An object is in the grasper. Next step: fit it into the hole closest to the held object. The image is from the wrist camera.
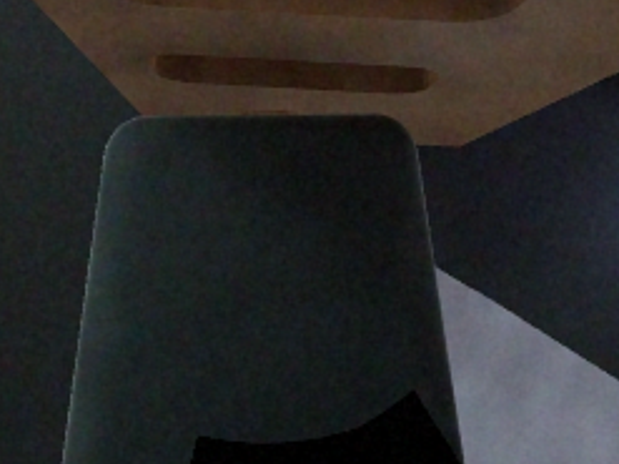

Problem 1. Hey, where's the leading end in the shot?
(261, 128)
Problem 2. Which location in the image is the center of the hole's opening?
(291, 75)
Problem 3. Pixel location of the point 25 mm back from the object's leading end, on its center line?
(261, 240)
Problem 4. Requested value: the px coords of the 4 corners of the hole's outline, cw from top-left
(140, 51), (449, 69), (419, 95), (159, 81)
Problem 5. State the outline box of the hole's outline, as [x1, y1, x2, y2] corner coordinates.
[140, 51, 449, 95]
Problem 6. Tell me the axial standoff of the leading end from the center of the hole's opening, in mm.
14 mm
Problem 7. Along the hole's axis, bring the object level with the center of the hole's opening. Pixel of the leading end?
(264, 69)
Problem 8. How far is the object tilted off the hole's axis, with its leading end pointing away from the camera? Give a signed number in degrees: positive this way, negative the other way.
16
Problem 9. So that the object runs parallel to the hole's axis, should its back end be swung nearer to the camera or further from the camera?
Further
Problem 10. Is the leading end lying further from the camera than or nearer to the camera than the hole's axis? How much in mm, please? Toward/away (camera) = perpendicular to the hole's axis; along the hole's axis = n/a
Hard to tell from this view: probably between 13 mm nearer and 1 mm nearer. A closer look or another angle would help.
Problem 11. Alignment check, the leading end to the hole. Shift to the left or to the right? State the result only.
Right
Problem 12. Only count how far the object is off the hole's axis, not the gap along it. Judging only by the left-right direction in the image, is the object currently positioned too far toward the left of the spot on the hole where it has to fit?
Yes
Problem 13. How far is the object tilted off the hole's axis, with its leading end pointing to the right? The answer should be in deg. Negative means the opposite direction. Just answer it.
-4
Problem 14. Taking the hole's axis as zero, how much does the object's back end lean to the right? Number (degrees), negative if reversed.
4
